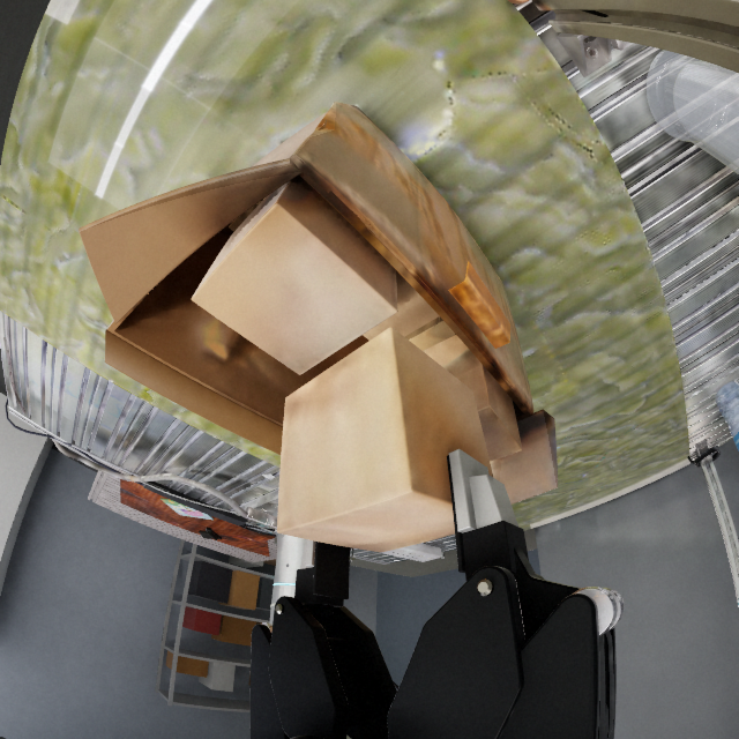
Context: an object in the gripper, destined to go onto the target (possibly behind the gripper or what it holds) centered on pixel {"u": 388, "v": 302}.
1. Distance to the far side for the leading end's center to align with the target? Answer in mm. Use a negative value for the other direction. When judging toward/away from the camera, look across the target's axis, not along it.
+7.4
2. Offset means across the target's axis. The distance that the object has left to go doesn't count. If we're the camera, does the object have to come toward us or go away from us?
away from us
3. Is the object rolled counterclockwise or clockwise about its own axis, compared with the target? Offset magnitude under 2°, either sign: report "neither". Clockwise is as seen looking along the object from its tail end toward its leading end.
neither
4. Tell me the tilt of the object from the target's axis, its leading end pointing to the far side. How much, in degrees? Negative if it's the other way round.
-3
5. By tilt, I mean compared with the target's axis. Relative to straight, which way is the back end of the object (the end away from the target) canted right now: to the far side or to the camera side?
Far side
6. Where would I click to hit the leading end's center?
(380, 394)
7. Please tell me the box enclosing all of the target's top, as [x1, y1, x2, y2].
[318, 240, 457, 351]
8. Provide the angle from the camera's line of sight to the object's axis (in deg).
55°
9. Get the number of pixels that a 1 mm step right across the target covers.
1.8
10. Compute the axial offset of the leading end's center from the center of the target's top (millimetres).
70.2 mm
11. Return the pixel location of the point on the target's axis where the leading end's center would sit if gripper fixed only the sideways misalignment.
(388, 405)
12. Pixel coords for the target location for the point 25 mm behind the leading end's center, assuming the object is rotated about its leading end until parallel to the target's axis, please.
(379, 447)
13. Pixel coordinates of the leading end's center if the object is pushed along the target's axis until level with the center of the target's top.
(381, 291)
